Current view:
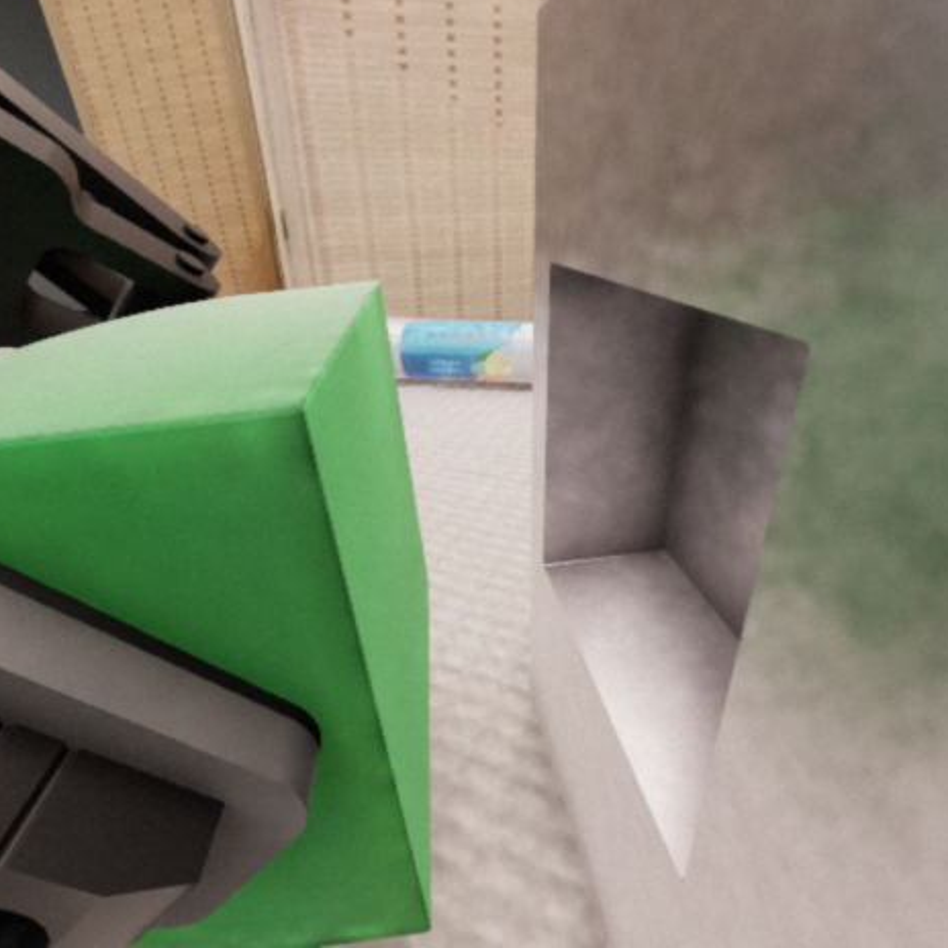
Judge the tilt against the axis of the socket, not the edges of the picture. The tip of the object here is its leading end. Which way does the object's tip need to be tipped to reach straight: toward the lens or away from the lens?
Away from the lens, by 4.9°.
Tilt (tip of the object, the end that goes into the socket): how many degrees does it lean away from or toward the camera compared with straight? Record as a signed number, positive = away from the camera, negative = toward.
-4.9°
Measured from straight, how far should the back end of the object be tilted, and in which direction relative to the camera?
4.9°, toward the camera
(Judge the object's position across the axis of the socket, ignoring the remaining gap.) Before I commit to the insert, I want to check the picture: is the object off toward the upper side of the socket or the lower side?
It's off toward the lower side in the picture.
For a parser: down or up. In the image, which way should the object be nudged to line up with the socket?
up
